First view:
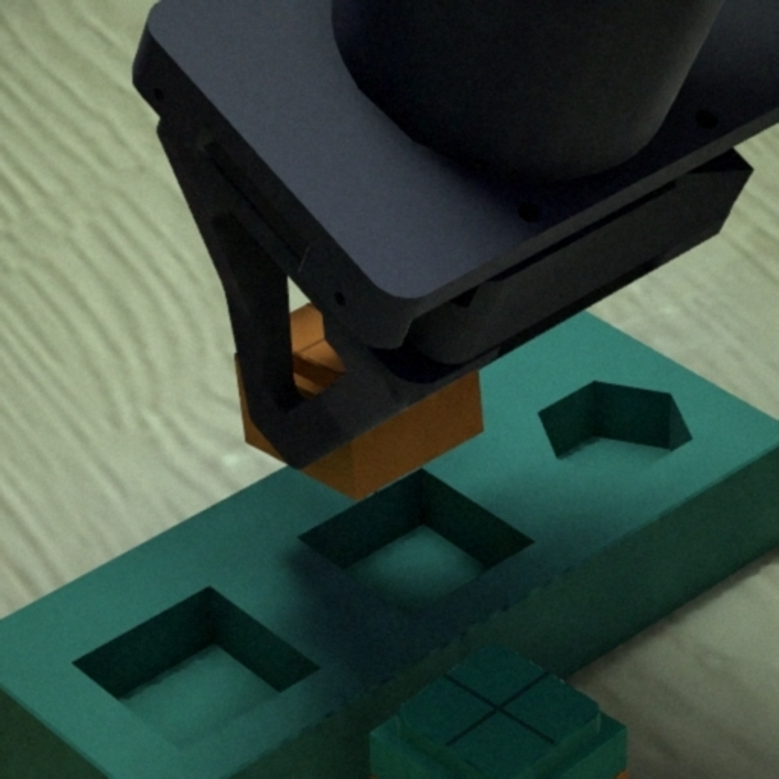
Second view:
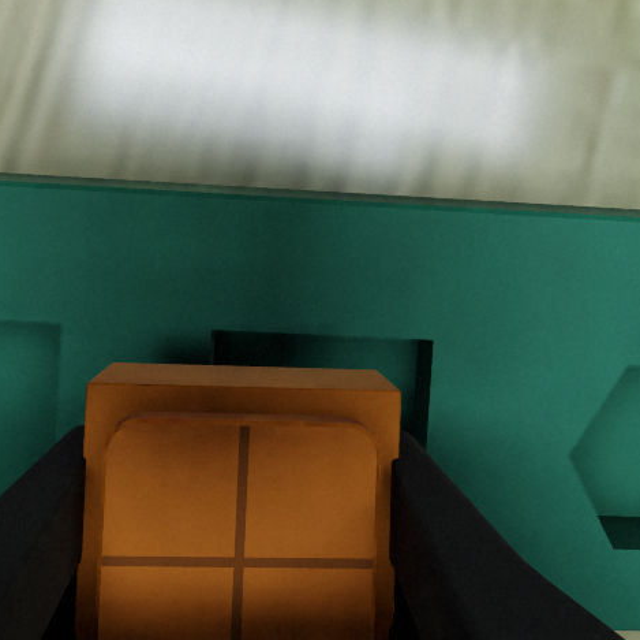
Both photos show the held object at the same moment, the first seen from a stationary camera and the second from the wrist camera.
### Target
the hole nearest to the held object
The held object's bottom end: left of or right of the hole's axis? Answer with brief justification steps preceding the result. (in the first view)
Leading end at [364, 437], hole at [415, 539]
Gap along the axis ≈ 29.1 mm
Pushed straight in, it lands at [369, 559]
Its miss has a component of 47.1 px left
Scale that way ≈ 5.19 px/mm
Offset = 47.1 / 5.19 = 9.1 mm
Answer: left
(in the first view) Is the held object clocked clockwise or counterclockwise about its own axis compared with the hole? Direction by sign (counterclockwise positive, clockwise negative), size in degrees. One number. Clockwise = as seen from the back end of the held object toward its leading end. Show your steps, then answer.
Across its leading end, its midline runs from [299, 471] to [426, 403]
Matched to the hole, that would run from [299, 471] to [427, 404]
So it's rolled about 1° counterclockwise
Answer: 1
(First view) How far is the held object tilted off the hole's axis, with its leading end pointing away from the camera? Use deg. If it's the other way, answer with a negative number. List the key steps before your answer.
If it were straight, the held object would be seen about 54° from end-on
It's seen about 59° from end-on
Its back end leans 59 - 54 = 5° farther from the camera, so its leading end points closer to the camera
Answer: -5
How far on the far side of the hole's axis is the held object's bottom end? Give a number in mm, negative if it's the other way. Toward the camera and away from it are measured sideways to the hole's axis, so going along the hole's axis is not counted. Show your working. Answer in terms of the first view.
The first view: leading end at [364, 437], hole at [415, 539]
The second view: leading end at [240, 501], hole at [316, 445]
Let g be the gap along the axis, d the offset away from the first view's camera, and s the offset to the right in the first view
s ≈ -9.1 mm
In the first view it looks 19.3 mm out along the axis: 0.79 g + 0.62 d + 0.01 s = 19.3
In the second view it looks 4.8 mm out along the axis: 0.29 g - 0.58 d + 0.76 s = 4.8
Solving: g = 29.0 mm, d = -5.7 mm
Answer: -5.7
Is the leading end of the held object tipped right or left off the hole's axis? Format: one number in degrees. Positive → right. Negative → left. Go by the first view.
3
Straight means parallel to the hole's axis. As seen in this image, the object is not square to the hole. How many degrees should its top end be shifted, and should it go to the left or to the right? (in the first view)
3 degrees, to the right
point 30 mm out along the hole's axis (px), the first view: [412, 413]
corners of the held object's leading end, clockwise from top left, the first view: [244, 442], [371, 377], [484, 431], [357, 501]
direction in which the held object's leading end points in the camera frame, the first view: [0.09, 0.86, 0.50]
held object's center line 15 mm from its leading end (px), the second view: [239, 536]
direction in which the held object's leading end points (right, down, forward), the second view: [-0.10, 0.05, 0.99]
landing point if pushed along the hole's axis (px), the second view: [245, 432]
